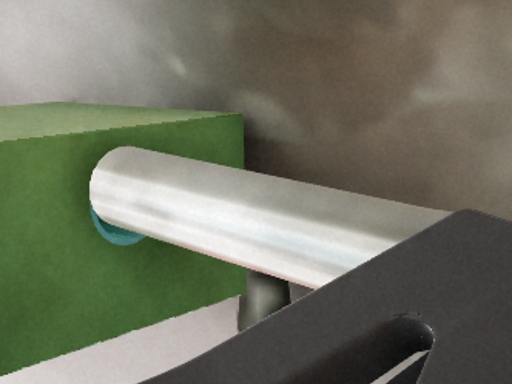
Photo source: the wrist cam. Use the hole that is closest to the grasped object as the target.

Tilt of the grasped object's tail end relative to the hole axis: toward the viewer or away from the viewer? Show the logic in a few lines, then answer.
If it were straight, the grasped object would be seen about 41° from end-on
It's seen about 36° from end-on
Its tail end leans 41 - 36 = 5° toward the viewer, so its leading end points away from the viewer
=> toward

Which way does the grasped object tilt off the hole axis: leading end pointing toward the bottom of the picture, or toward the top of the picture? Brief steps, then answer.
Leading end at (118, 184)
50 mm back along its center line: (355, 247)
If it were straight, that would be at (384, 222)
The difference has a component of 28.2 px toward the bottom of the picture
At about 8.2 px/mm, that's 28.2 / 8.2 = 3.4 mm
Its tail end leans asin(3.4 / 50) = 4° that way, so its leading end points toward the top of the picture
=> up

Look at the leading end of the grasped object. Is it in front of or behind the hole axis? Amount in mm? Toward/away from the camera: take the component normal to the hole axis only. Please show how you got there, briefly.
Leading end at (118, 184), hole at (129, 196)
Gap along the axis ≈ 3.7 mm
Pushed straight in, it lands at (103, 182)
Its miss has a component of 27.4 px toward the viewer
Scale that way ≈ 4.72 px/mm
Offset = 27.4 / 4.72 = 5.8 mm
=> 5.8 mm in front
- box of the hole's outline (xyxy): [94, 152, 161, 239]
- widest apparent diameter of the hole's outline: 87 px
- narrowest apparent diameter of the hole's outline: 66 px
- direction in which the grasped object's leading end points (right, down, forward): [-0.70, -0.12, 0.70]
